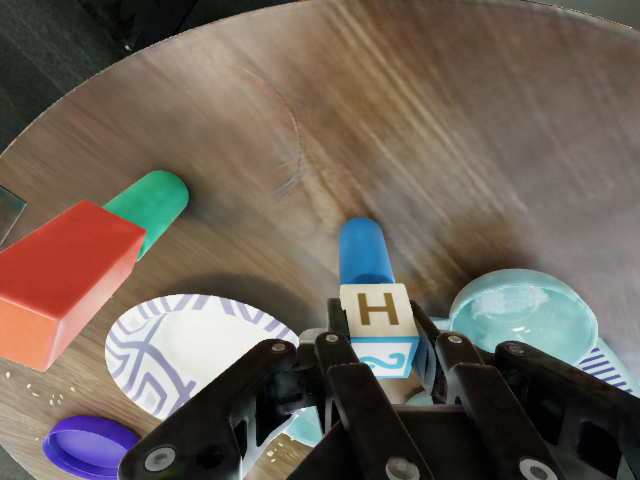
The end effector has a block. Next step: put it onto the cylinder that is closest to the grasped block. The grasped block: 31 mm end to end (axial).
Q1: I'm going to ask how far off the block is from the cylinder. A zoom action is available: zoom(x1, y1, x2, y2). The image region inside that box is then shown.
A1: zoom(310, 230, 460, 380)
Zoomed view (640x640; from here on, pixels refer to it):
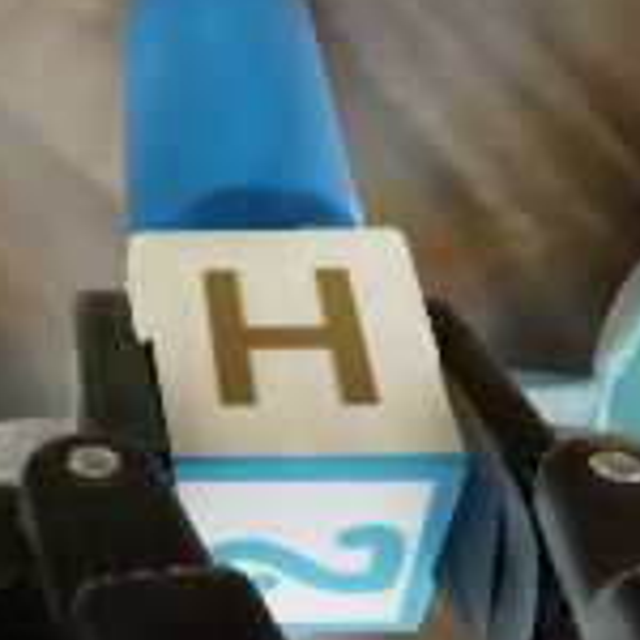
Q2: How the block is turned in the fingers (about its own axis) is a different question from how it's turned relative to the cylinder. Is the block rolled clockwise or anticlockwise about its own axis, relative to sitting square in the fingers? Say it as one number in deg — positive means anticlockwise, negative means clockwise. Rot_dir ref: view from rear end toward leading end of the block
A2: 2.5
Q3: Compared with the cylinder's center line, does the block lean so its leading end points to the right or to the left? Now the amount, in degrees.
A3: 1.4° left
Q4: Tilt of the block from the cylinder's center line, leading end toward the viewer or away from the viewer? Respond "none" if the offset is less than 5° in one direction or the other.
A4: Toward
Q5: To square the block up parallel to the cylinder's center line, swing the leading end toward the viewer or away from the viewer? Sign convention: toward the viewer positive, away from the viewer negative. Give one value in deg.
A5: -8.0
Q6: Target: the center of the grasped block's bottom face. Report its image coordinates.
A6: (253, 315)
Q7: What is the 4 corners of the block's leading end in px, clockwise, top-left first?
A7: (125, 227), (403, 222), (367, 395), (118, 399)
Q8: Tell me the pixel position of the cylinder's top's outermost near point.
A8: (235, 182)
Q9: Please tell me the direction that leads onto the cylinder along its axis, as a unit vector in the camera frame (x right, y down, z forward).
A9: [0.03, -0.51, 0.86]
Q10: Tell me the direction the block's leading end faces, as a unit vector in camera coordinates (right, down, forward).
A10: [-0.02, -0.62, 0.79]
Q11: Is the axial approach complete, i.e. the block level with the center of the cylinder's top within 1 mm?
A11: No
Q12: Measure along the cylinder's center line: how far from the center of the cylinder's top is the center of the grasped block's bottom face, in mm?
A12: 6 mm
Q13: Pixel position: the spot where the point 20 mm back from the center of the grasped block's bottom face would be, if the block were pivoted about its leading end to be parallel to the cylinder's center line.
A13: (270, 444)
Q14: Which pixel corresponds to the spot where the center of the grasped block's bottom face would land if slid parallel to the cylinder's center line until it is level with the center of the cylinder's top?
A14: (248, 280)
